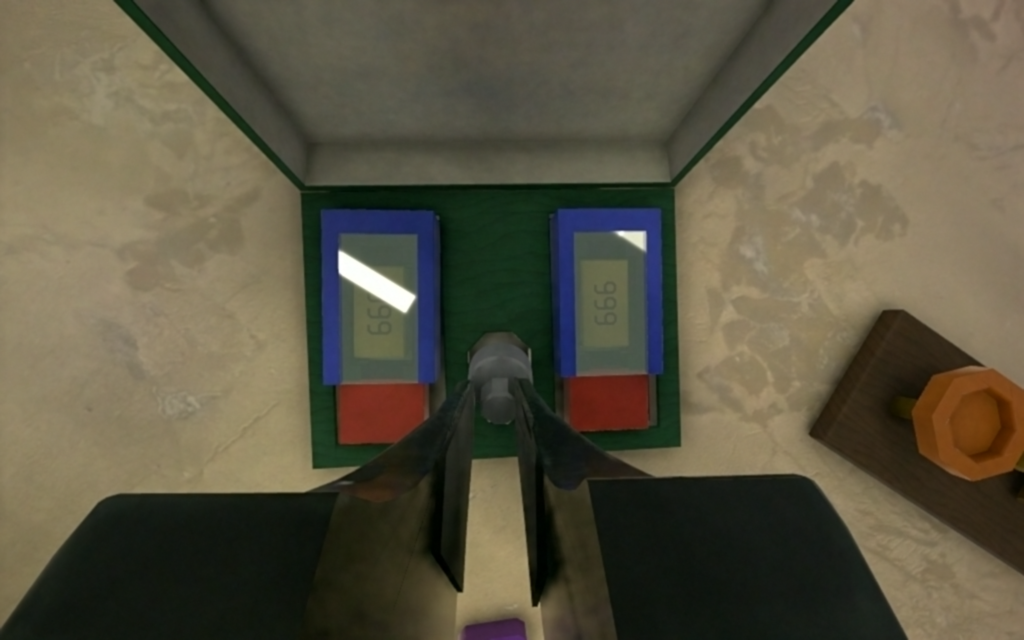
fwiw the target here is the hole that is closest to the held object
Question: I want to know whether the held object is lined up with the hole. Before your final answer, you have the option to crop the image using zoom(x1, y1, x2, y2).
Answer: zoom(390, 300, 540, 450)
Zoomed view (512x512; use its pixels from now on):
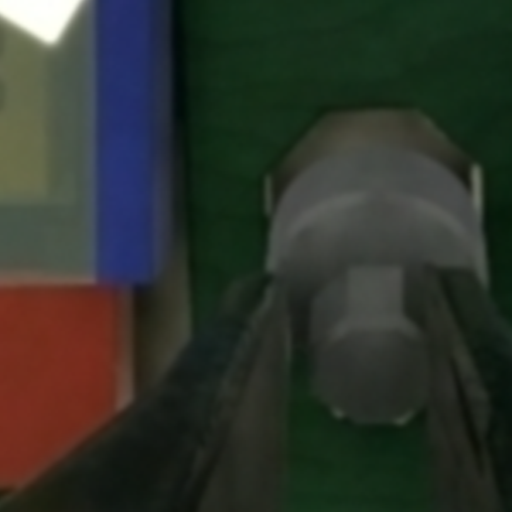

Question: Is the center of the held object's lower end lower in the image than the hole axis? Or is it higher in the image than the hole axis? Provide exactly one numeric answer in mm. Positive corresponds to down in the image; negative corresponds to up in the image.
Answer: 0.2

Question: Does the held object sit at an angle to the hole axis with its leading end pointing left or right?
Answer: right

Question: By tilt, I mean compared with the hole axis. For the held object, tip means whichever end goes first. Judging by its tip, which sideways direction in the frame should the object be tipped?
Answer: Left

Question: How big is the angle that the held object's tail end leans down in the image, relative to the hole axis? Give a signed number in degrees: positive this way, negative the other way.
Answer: 24
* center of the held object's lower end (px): (377, 234)
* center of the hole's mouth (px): (374, 217)
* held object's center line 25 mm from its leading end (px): (375, 358)
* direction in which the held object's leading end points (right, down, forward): [-0.02, -0.42, 0.91]

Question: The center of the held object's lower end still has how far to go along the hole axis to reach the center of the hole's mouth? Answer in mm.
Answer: Can't tell exactly when looking along the axis: about 1 to 19 mm. A look from the side would settle it.
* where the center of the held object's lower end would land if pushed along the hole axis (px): (372, 219)
